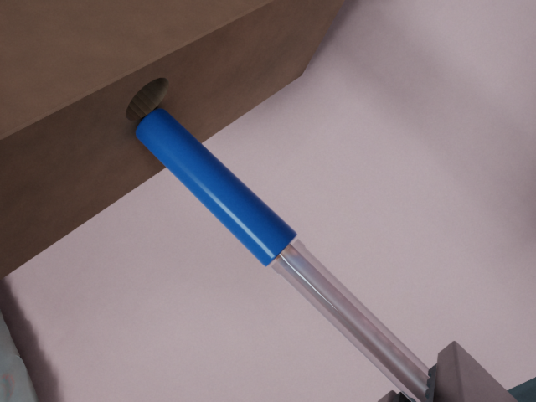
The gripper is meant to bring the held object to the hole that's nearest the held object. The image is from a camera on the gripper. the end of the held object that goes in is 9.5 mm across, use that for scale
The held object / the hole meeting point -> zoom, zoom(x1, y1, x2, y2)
zoom(120, 40, 320, 240)
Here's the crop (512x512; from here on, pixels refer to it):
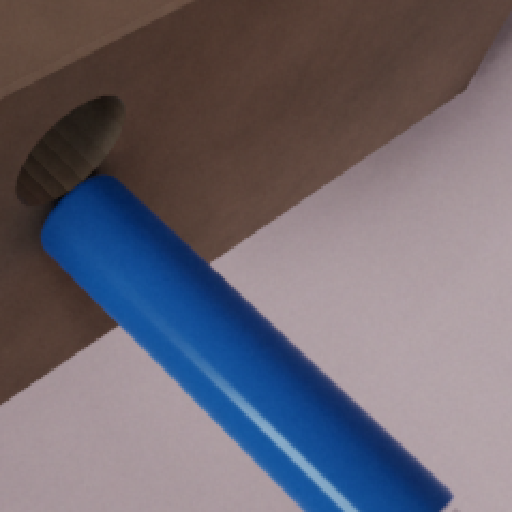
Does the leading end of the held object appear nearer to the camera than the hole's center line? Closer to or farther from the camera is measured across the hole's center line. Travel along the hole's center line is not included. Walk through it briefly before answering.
Leading end at (73, 207), hole at (72, 151)
Gap along the axis ≈ 0.2 mm
Pushed straight in, it lands at (72, 206)
Its miss has a component of 39.1 px further from the camera
Scale that way ≈ 4.86 px/mm
Offset = 39.1 / 4.86 = 8.0 mm
=> no
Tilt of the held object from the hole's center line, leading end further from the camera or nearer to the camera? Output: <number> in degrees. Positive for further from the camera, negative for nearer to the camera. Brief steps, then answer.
If it were straight, the held object would be seen about 68° from end-on
It's seen about 69° from end-on
Its back end leans 69 - 68 = 1° further from the camera, so its leading end points nearer to the camera
=> -1
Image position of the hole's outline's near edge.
(50, 128)
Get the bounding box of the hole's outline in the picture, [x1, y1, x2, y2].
[15, 95, 126, 205]
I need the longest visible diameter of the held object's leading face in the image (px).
102
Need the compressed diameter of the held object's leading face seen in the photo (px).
38
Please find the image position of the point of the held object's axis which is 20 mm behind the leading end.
(237, 366)
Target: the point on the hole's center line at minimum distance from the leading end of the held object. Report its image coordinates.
(73, 153)
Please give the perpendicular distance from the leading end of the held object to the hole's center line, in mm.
8.6
